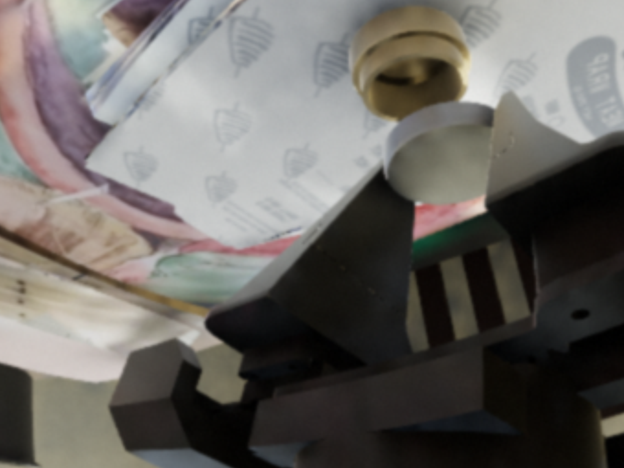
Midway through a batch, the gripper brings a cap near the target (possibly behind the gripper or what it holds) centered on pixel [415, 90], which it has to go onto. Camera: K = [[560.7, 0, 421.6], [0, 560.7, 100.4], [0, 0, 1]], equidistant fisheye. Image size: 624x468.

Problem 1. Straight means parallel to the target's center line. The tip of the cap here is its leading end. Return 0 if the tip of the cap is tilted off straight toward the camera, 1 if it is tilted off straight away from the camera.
1

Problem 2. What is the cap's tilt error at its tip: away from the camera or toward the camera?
The tip is off by 6° away from the camera.

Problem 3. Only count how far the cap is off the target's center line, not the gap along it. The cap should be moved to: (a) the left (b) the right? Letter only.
a

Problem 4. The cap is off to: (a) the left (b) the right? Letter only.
b

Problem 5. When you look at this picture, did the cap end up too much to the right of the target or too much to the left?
right

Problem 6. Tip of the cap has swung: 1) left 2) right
2

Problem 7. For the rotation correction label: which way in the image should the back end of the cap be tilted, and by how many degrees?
Right, 2°

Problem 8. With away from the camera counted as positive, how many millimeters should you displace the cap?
-3.6 mm

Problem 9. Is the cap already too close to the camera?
No
